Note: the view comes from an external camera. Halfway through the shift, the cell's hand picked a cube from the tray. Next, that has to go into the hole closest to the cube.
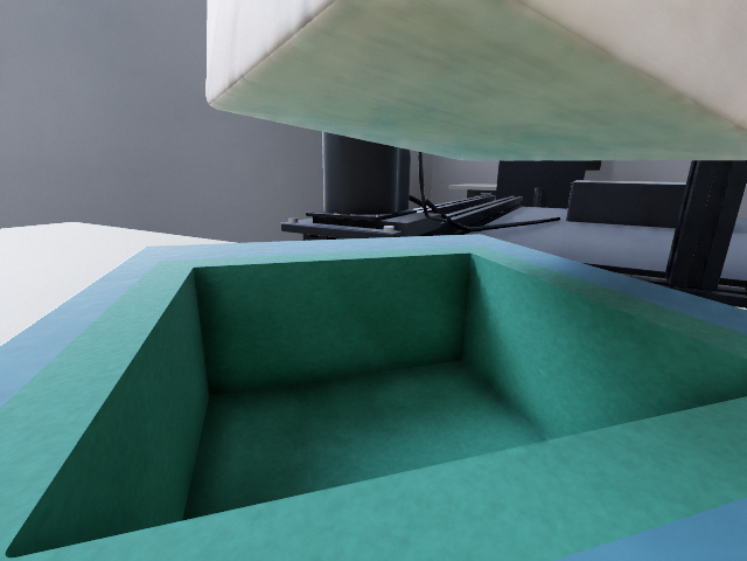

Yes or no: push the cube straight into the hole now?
No. Swing the cube's rear end 6° to the left and 4° toward the viewer, pivoting on its leading end. Turn it 14° clockwise, as seen from its rear end. Shift the cube 10 mm to the left and 12 mm toward the viewer. Then push it straight in.
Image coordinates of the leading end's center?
(455, 131)
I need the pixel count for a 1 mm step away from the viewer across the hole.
1.8
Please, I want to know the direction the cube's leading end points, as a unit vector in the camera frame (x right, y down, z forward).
[-0.12, 0.97, 0.23]
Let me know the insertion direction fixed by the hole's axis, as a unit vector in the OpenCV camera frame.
[-0.01, 0.96, 0.28]
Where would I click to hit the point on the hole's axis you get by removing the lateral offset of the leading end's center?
(397, 123)
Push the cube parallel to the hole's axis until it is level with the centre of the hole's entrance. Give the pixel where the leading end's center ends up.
(444, 289)
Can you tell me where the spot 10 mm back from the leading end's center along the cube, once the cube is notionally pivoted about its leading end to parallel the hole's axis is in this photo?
(459, 74)
